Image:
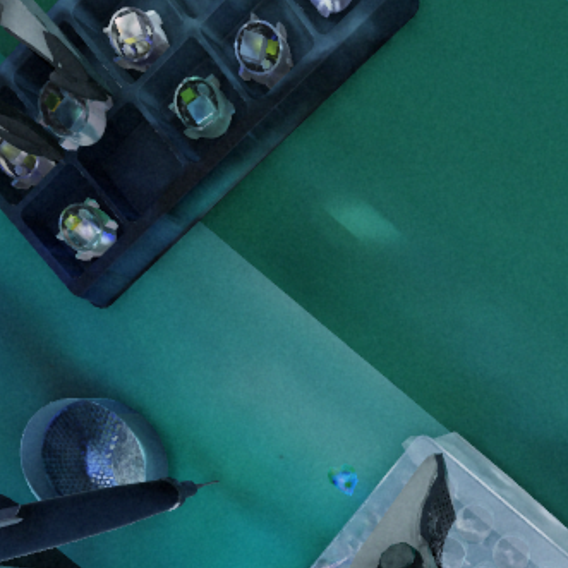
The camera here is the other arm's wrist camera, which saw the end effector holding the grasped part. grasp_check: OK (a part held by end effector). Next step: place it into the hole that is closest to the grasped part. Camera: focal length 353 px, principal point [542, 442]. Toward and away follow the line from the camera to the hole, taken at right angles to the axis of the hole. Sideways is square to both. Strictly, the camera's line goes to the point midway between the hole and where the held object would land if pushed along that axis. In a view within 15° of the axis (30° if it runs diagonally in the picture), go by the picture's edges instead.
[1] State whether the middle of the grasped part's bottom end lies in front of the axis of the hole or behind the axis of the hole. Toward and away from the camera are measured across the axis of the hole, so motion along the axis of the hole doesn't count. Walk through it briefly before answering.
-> Leading end at [82, 118], hole at [130, 162]
Gap along the axis ≈ 20.5 mm
Pushed straight in, it lands at [119, 140]
Its miss has a component of 18.4 px away from the viewer
Scale that way ≈ 1.38 px/mm
Offset = 18.4 / 1.38 = 13.3 mm
So: behind

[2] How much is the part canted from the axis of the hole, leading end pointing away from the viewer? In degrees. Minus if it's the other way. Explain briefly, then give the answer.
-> If it were straight, the part would be seen about 56° from end-on
It's seen about 56° from end-on
Its tail end leans 56 - 56 = 0°
So: 0

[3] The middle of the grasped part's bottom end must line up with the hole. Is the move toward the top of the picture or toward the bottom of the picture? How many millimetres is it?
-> down, 10.3 mm
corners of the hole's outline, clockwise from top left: [129, 98], [187, 170], [131, 224], [74, 155]
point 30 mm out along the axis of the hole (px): [76, 132]
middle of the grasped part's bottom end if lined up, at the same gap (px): [95, 142]
